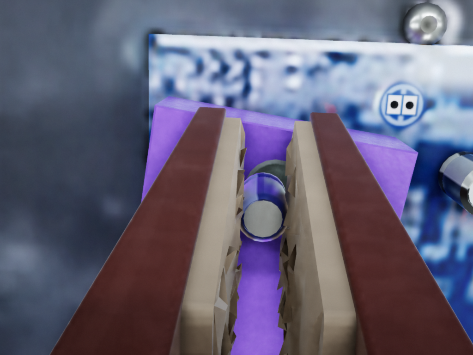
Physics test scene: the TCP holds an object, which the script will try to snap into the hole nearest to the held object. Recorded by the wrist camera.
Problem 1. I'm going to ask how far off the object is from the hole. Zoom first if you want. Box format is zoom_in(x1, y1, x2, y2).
zoom_in(180, 130, 340, 290)
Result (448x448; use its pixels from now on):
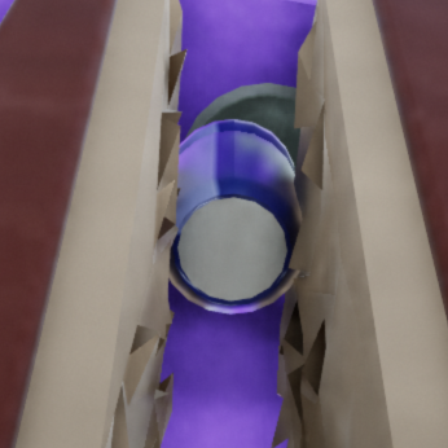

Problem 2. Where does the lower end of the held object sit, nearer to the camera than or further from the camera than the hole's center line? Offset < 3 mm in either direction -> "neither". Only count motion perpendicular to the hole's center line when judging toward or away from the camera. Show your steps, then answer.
Leading end at [231, 177], hole at [265, 166]
Gap along the axis ≈ 1.3 mm
Pushed straight in, it lands at [231, 171]
Its miss has a component of 1.5 px further from the camera
Scale that way ≈ 19.17 px/mm
Offset = 1.5 / 19.17 = 0.1 mm
Final answer: neither

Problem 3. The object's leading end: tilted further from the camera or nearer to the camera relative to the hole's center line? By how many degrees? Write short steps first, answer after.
If it were straight, the object would be seen about 16° from end-on
It's seen about 16° from end-on
Its tail end leans 16 - 16 = 0°
Final answer: 0°

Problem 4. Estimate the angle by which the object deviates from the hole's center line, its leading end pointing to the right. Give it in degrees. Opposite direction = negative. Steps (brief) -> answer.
Leading end at [231, 177]
10 mm back along its center line: [232, 242]
If it were straight, that would be at [235, 240]
The difference has a component of 3.2 px to the left
At about 23.2 px/mm, that's 3.2 / 23.2 = 0.1 mm
Its tail end leans asin(0.1 / 10) = 1° that way, so its leading end points to the right
Final answer: 1

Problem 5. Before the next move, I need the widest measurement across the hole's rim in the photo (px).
148

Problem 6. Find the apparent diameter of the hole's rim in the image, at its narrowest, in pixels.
141

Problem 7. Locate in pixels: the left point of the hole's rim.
[191, 173]

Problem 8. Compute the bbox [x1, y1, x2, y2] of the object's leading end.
[168, 116, 295, 238]

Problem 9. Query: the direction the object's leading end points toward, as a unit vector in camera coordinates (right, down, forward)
[0.05, -0.25, 0.97]

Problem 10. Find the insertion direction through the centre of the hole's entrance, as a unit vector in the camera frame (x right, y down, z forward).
[0.03, -0.24, 0.97]

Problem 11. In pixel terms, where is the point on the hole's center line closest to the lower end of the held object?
[266, 173]

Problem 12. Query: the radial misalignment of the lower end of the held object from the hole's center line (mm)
1.7

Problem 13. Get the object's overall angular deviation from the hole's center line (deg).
1
